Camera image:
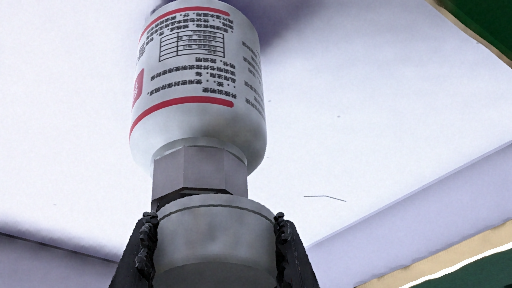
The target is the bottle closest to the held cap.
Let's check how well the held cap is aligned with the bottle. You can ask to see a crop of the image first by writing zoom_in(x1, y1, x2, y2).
zoom_in(110, 78, 320, 288)
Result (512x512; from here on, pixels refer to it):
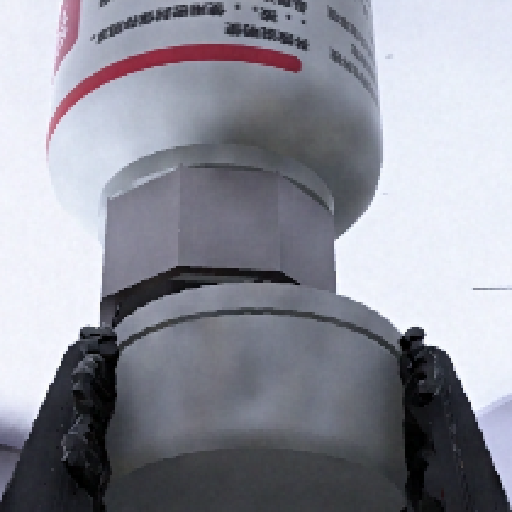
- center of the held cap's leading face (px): [258, 359]
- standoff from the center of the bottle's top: 3.5 mm
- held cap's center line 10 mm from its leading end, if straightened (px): [259, 455]
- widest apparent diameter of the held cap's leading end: 308 px
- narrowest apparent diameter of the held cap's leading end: 145 px
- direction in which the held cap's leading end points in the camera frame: [-0.02, -0.81, 0.59]

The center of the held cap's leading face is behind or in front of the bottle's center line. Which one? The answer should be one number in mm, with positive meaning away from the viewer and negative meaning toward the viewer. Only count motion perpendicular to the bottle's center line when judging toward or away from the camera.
0.2
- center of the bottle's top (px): [216, 327]
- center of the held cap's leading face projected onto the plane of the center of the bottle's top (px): [257, 327]

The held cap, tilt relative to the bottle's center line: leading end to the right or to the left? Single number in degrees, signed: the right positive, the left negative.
2

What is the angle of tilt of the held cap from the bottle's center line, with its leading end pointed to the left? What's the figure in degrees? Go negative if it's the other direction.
-2
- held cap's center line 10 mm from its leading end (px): [256, 455]
